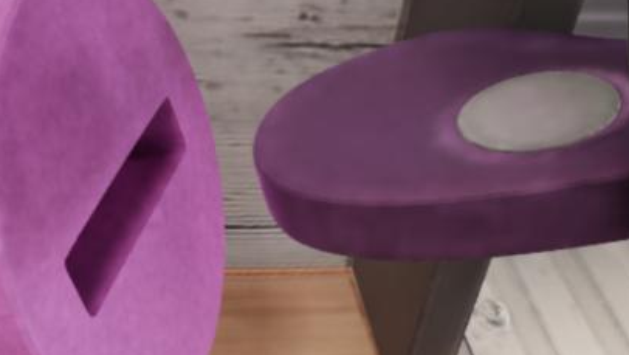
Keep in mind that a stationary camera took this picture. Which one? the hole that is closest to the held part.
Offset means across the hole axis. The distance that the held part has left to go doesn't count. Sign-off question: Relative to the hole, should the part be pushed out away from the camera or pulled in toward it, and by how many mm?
Out away from the camera, 2.2 mm
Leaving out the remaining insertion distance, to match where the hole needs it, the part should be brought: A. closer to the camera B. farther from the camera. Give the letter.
B
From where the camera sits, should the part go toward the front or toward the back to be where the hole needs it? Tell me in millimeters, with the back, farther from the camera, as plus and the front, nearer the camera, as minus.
+2.2 mm
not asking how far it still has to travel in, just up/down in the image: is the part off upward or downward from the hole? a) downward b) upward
b
